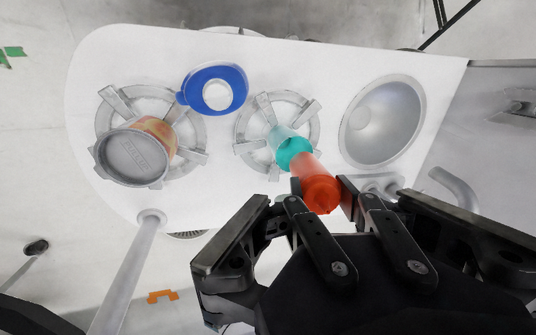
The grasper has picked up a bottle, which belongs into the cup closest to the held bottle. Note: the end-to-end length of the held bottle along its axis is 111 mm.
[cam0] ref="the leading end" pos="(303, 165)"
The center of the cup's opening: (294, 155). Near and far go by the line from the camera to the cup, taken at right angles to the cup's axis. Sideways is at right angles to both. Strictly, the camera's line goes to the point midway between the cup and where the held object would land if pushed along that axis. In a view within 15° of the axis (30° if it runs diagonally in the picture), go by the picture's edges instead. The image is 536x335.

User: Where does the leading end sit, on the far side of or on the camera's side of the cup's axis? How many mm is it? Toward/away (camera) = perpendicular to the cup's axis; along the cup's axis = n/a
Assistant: 15.1 mm to the far side
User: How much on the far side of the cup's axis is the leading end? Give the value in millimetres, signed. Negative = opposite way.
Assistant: 15.1
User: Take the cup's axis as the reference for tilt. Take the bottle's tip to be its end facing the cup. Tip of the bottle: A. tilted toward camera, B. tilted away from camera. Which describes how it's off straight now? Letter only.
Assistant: B
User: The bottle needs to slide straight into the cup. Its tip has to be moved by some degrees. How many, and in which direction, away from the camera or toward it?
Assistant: 17 degrees, toward the camera.
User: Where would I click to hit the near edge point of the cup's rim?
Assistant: (283, 141)
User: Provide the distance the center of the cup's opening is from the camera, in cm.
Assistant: 23.7 cm
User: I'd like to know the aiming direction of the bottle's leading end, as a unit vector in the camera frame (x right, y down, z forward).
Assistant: [0.02, -0.28, 0.96]
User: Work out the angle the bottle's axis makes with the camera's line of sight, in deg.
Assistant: 18
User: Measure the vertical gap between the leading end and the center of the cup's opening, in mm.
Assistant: 7.6
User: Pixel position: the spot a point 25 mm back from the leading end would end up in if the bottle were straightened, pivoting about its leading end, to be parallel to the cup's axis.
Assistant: (312, 175)
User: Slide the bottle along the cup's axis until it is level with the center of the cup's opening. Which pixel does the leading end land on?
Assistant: (301, 162)
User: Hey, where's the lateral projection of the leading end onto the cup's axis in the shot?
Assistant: (296, 157)
